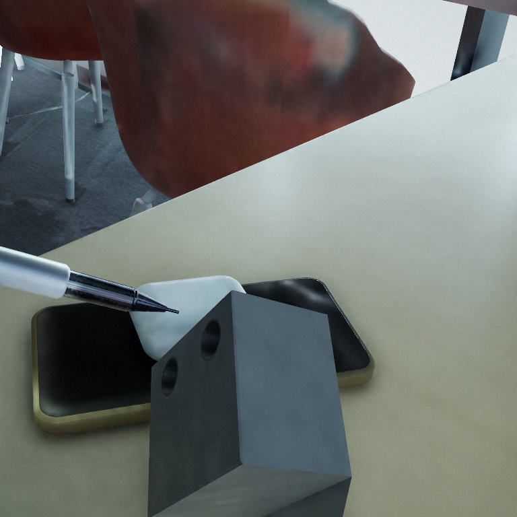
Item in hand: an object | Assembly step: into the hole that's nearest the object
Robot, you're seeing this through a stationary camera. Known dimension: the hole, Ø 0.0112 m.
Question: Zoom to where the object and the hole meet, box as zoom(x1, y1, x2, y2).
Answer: zoom(60, 240, 270, 450)
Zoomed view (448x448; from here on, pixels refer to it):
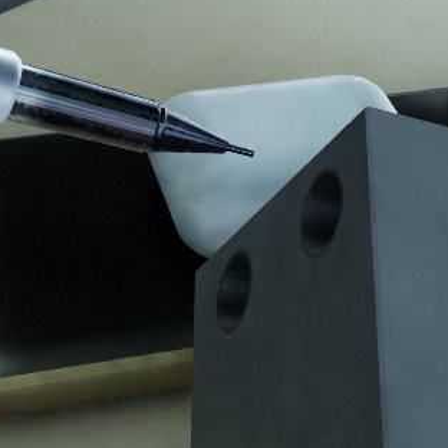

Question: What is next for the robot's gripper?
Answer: Move the object 6 mm down in the image and 7 mm closer to the camera. Then slide it straight in.

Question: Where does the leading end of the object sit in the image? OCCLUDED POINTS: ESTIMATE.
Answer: (253, 153)

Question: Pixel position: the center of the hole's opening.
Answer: (321, 212)

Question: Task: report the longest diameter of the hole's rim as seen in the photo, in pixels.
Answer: 84

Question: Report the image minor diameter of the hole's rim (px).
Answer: 35

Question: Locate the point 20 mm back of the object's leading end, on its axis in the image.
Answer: (116, 118)

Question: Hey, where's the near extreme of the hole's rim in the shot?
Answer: (339, 216)

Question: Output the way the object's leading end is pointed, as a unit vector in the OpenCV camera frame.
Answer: [0.83, 0.27, 0.48]

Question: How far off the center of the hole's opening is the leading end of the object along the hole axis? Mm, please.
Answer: 9 mm

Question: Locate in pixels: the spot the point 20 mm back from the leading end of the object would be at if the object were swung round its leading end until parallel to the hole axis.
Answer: (114, 121)

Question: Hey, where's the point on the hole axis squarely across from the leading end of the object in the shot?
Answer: (262, 199)

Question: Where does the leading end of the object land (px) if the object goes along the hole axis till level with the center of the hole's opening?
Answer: (310, 166)
